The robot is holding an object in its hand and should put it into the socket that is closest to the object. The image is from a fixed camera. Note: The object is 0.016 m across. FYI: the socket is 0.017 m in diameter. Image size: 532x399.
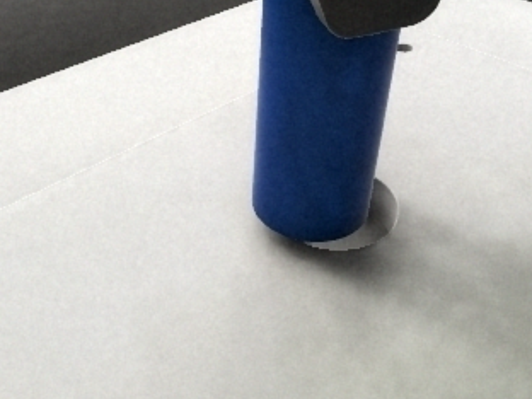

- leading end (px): (309, 203)
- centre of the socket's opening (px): (335, 204)
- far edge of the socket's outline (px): (334, 166)
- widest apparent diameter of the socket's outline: 124 px
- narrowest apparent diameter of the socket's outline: 82 px
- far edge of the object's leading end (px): (310, 169)
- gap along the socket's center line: 1.1 mm
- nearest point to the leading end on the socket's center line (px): (335, 198)
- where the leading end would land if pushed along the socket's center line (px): (309, 209)
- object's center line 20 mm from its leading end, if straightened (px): (309, 77)
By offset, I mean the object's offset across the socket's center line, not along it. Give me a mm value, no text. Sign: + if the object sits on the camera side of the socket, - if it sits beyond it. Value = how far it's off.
1.3
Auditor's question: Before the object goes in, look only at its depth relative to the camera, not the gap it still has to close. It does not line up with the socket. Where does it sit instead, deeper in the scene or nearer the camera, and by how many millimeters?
Nearer the camera, 1.3 mm
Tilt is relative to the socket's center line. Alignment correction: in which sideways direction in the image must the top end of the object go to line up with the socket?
Left
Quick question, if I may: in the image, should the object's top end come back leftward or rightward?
It should come back 5° leftward.
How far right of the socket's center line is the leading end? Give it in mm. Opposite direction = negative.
-3.5
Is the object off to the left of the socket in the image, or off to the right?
It's off to the left.
